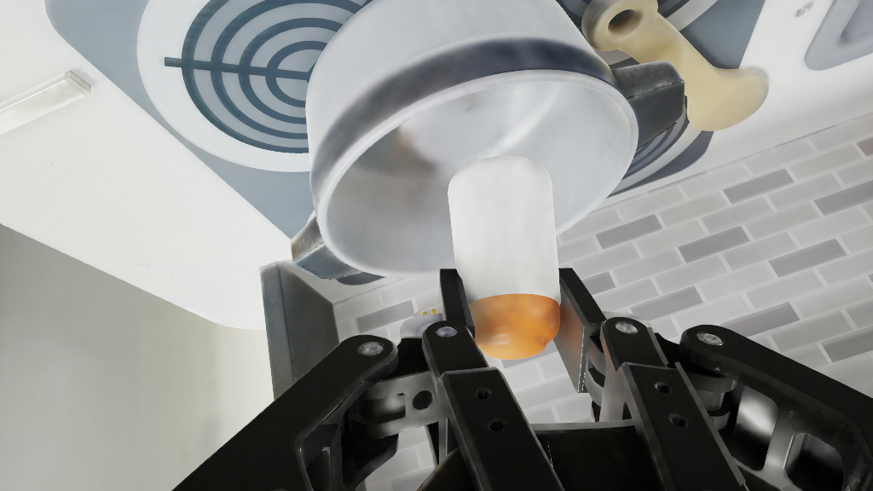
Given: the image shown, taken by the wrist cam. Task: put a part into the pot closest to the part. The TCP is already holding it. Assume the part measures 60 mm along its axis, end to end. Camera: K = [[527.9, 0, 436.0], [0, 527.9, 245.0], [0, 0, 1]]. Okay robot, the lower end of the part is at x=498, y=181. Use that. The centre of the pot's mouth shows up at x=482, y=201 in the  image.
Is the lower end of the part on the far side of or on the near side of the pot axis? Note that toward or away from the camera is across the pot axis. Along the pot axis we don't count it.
near side

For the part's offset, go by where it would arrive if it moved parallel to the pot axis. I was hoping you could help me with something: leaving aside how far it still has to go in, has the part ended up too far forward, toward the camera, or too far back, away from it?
forward

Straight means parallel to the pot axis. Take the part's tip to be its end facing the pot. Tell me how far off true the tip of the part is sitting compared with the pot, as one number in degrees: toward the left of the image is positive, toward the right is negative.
-14°

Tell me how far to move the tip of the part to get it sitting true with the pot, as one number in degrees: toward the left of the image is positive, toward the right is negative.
14°

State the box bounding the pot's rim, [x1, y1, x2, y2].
[327, 83, 630, 276]

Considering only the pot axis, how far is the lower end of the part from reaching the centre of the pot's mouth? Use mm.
7.6 mm

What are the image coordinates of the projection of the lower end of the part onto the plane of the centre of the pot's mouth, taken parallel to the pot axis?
x=491, y=164

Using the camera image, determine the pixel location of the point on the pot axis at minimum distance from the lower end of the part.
x=488, y=217

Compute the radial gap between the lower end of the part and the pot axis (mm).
23.0 mm
